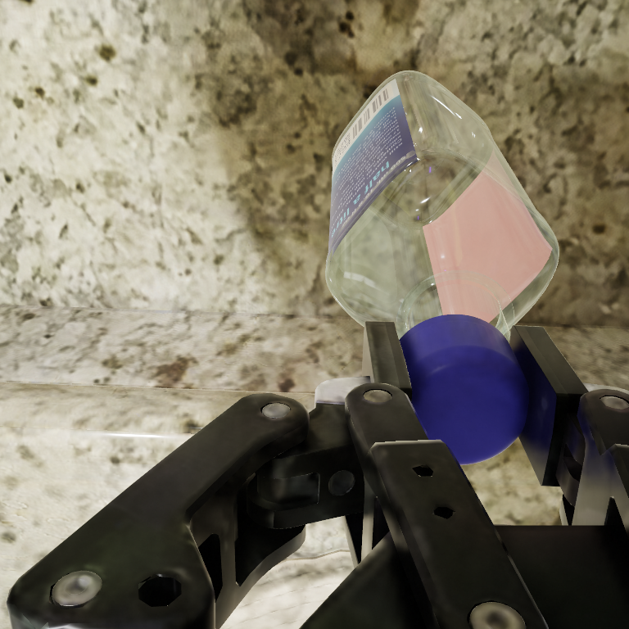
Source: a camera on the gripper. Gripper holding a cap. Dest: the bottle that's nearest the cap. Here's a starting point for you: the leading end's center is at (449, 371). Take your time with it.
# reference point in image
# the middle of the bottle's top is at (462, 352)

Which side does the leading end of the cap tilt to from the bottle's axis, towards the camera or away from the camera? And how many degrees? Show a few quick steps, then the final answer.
Leading end at (449, 371)
20 mm back along its center line: (464, 416)
If it were straight, that would be at (461, 424)
The difference has a component of 7.3 px towards the camera
At about 3.52 px/mm, that's 7.3 / 3.52 = 2.1 mm
Its rear end leans asin(2.1 / 20) = 6° that way, so its leading end points away from the camera
So: away, 6°
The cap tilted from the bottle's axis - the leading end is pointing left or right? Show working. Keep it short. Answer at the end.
Leading end at (449, 371)
20 mm back along its center line: (464, 416)
If it were straight, that would be at (461, 424)
The difference has a component of 4.8 px right
At about 4.62 px/mm, that's 4.8 / 4.62 = 1.0 mm
Its rear end leans asin(1.0 / 20) = 3° that way, so its leading end points left
So: left
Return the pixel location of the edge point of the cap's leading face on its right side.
(513, 356)
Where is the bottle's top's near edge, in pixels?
(452, 310)
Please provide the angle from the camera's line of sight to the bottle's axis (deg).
35°
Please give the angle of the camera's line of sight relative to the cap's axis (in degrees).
31°
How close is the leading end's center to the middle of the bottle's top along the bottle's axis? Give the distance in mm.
7.3 mm
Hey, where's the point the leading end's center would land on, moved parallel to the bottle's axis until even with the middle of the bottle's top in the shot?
(446, 354)
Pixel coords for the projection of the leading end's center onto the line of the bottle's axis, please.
(466, 369)
